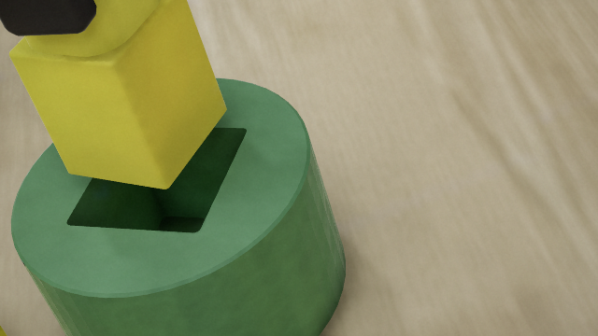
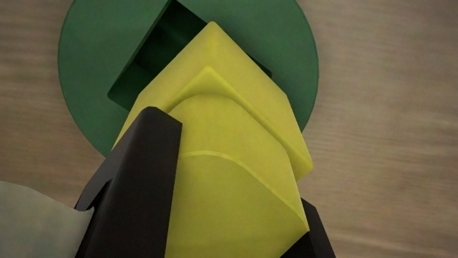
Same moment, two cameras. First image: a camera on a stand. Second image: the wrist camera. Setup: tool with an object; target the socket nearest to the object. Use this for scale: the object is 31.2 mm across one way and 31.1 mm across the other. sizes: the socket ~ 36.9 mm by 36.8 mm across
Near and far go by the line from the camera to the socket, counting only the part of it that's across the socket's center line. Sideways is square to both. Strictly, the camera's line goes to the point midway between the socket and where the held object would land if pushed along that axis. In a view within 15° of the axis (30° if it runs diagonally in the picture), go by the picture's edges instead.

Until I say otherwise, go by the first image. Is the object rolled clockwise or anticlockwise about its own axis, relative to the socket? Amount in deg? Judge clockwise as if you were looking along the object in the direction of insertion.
clockwise, 9°

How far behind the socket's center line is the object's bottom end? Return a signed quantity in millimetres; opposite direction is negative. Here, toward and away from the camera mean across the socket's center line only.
+7.6

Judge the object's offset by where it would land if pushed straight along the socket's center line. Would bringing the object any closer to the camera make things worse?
No

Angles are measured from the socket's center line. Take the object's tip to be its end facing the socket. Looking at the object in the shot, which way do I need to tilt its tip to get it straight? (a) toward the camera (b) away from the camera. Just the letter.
b

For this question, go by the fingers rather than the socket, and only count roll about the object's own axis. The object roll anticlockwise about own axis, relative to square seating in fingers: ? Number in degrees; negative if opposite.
-9
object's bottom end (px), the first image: [148, 141]
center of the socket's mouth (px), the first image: [158, 175]
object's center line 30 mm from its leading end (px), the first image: [107, 45]
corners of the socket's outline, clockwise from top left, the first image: [122, 125], [248, 128], [198, 233], [64, 225]
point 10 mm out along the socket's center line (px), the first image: [145, 146]
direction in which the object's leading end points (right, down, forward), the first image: [0.24, 0.74, 0.63]
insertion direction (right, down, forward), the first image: [0.23, 0.72, 0.65]
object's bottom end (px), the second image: [212, 96]
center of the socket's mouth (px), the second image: [188, 85]
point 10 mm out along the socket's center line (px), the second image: [184, 98]
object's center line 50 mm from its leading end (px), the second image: [207, 207]
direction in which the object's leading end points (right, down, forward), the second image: [-0.02, -0.46, 0.89]
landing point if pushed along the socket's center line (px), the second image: [213, 89]
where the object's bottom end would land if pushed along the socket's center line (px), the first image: [155, 156]

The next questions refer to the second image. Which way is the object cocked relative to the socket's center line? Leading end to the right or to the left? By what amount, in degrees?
left, 2°

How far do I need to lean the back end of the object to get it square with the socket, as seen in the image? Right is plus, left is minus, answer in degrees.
-2°
